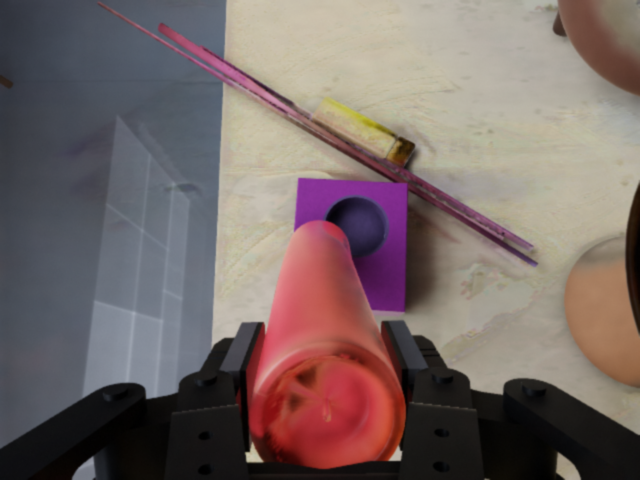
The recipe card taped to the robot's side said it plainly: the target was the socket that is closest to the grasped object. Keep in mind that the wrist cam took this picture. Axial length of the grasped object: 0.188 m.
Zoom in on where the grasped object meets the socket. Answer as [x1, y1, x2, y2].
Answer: [170, 50, 470, 350]
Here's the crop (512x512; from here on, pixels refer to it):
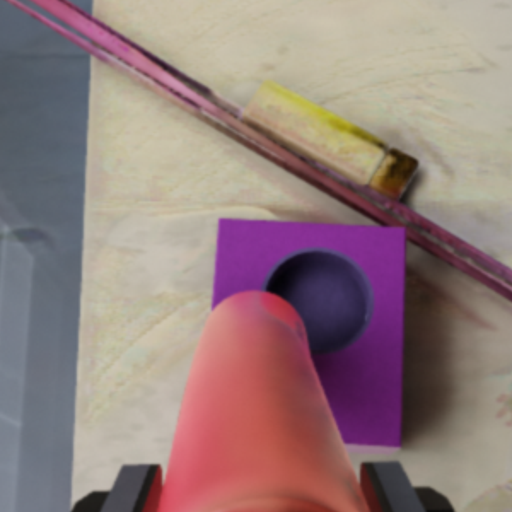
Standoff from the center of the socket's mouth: 8.5 mm
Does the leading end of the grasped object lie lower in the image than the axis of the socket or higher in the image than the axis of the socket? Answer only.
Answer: Lower
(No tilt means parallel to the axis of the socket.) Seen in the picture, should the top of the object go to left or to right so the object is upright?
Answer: left
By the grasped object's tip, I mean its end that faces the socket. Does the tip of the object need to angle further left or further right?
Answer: Further right
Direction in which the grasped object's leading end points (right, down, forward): [-0.02, -0.18, 0.98]
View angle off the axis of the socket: 16°
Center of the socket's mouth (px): [317, 300]
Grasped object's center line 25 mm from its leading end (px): [255, 356]
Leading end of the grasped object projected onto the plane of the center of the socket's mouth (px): [255, 346]
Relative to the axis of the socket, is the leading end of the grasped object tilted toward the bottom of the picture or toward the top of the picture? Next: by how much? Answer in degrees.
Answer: Up, 24°
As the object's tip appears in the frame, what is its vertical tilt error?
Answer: Tip tilted up
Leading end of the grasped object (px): [254, 341]
